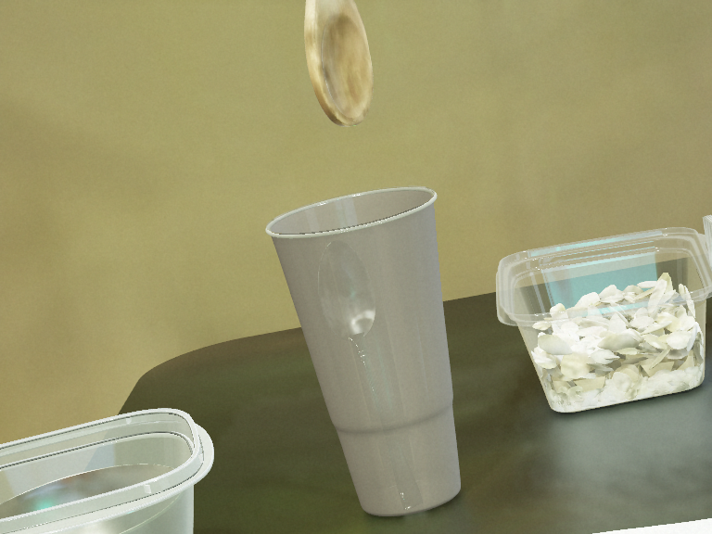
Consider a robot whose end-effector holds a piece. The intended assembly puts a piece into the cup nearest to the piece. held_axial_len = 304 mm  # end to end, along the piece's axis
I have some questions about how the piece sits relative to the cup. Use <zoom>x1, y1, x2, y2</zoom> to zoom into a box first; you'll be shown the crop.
<zoom>200, 0, 530, 330</zoom>
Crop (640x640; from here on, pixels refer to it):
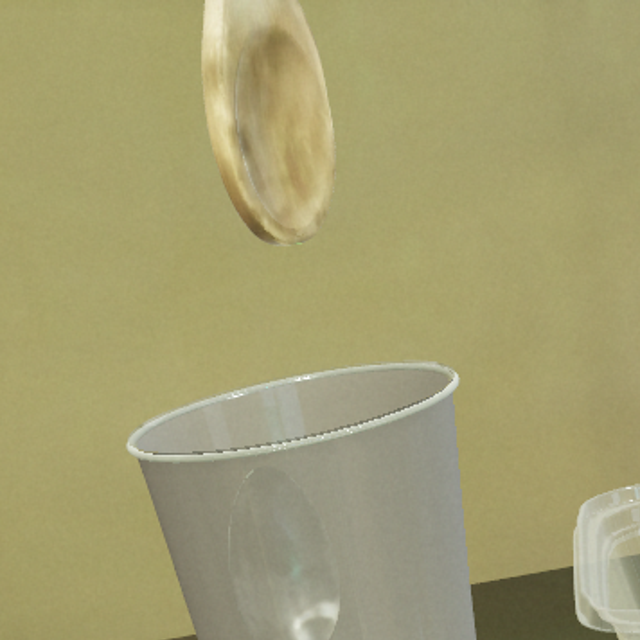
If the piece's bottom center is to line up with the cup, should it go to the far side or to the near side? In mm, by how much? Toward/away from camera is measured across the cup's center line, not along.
Hard to tell from this view: somewhere between 3 mm to the near side and 9 mm to the far side. A closer look or another angle would help.
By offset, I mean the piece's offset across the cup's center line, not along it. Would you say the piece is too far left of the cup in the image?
No
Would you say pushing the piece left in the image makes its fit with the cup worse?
No
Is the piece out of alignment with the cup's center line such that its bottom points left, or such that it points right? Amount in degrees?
left, 3 degrees
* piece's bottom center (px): [292, 244]
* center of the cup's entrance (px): [291, 406]
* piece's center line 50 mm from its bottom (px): [267, 70]
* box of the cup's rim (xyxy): [132, 362, 450, 452]
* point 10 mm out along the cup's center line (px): [284, 373]
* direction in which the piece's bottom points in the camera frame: [0.14, 0.97, 0.19]
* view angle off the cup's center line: 79 degrees
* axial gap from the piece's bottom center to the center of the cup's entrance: 47 mm
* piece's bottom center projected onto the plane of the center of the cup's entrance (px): [326, 402]
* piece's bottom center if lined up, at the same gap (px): [257, 248]
